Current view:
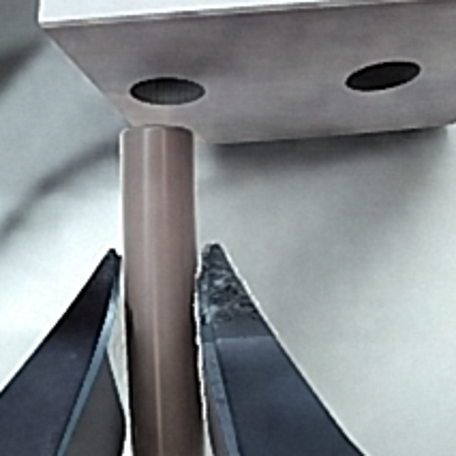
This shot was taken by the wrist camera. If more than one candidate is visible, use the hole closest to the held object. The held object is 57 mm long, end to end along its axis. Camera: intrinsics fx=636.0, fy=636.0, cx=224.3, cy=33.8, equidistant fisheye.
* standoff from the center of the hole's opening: 10 mm
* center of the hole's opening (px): x=167, y=92
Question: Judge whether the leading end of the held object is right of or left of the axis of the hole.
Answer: left
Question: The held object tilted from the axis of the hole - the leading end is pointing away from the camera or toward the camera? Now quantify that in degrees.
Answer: 4 deg toward
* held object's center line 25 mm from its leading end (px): x=161, y=284
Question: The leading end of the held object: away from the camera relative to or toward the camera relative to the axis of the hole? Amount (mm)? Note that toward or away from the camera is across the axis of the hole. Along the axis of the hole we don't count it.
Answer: 11 mm toward
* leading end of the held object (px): x=157, y=131
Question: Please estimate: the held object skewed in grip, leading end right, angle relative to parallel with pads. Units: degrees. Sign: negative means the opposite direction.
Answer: 0
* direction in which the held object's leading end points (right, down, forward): [-0.04, -0.96, 0.29]
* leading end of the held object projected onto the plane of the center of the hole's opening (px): x=156, y=75
